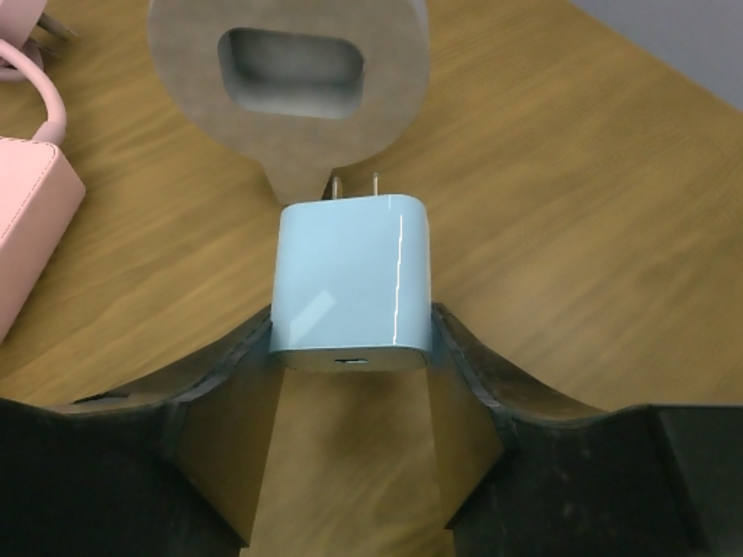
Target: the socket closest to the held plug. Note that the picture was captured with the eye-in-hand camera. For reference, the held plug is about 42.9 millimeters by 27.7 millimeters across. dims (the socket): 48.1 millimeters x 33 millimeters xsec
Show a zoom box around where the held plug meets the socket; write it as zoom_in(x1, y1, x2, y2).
zoom_in(90, 0, 540, 450)
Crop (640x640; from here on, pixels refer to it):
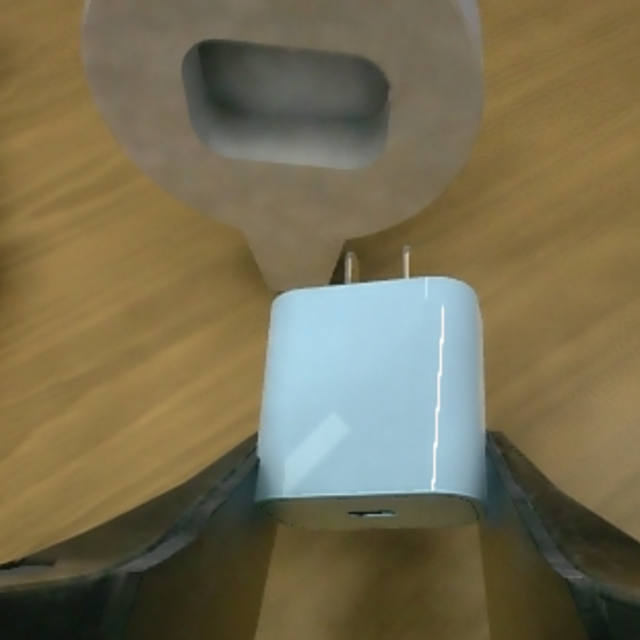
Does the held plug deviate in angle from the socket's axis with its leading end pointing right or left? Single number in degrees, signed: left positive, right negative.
1
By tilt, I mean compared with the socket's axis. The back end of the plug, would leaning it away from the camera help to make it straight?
No
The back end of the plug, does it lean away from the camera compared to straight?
Yes
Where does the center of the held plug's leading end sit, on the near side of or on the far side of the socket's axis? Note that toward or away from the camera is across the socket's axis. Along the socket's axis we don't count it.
Far side
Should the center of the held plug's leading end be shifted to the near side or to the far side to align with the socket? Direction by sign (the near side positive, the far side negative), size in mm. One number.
3.7
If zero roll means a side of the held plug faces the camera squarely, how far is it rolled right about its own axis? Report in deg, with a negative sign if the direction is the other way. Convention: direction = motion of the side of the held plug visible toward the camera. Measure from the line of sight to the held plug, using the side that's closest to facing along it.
-15
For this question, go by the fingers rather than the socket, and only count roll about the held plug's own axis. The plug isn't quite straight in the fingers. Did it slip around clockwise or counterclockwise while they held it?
It slipped around counterclockwise, 11 degrees.
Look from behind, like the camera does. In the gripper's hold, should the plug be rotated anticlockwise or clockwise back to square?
It should be rotated clockwise by 11 degrees.
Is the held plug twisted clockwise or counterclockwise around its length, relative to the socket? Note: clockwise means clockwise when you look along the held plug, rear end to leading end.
Counterclockwise
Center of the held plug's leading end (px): [380, 252]
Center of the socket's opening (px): [288, 110]
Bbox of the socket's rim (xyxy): [182, 39, 391, 169]
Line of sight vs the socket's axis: 39°
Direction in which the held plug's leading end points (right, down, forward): [0.02, -0.92, 0.38]
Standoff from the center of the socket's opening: 37.4 mm
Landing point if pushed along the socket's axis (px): [386, 137]
